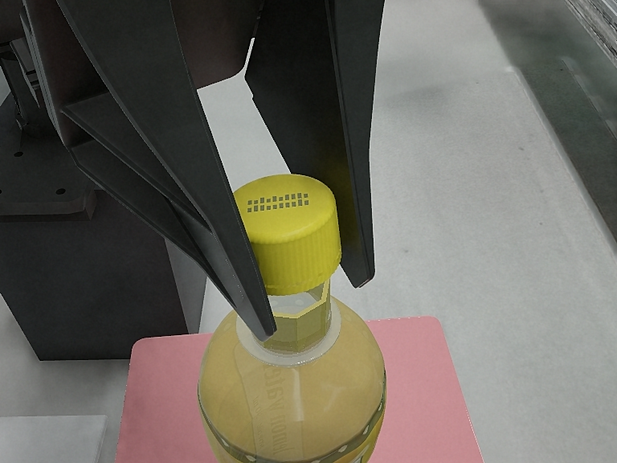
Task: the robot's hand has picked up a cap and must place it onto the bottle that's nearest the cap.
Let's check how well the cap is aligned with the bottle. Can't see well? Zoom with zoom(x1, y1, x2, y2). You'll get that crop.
zoom(210, 180, 400, 370)
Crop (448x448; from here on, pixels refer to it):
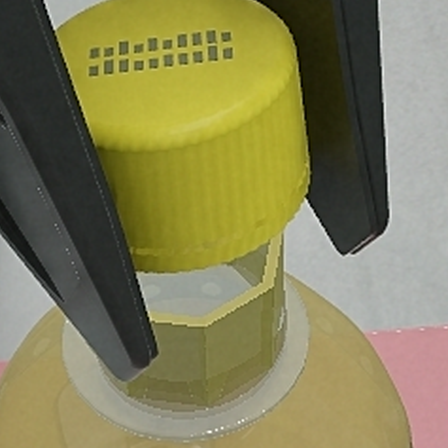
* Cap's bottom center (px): (181, 183)
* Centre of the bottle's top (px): (180, 244)
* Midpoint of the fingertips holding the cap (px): (265, 299)
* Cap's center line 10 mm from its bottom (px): (170, 119)
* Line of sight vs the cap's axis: 50 deg
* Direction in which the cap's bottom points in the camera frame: [0.11, 0.79, 0.61]
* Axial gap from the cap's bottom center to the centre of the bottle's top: 6.5 mm
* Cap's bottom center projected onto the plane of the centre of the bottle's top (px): (183, 219)
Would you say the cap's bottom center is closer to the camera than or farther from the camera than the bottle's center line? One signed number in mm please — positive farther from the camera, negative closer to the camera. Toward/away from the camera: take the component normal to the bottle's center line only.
4.1
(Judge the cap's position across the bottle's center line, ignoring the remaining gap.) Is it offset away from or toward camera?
Away
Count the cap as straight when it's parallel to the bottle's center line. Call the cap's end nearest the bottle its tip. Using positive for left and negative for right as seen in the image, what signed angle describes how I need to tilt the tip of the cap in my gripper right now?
5°
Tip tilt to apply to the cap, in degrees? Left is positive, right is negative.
+5°
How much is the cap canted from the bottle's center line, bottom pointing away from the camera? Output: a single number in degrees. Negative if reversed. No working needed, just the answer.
-6
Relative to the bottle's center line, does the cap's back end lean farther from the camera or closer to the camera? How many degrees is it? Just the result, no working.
6 deg farther
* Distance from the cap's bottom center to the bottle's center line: 4.1 mm
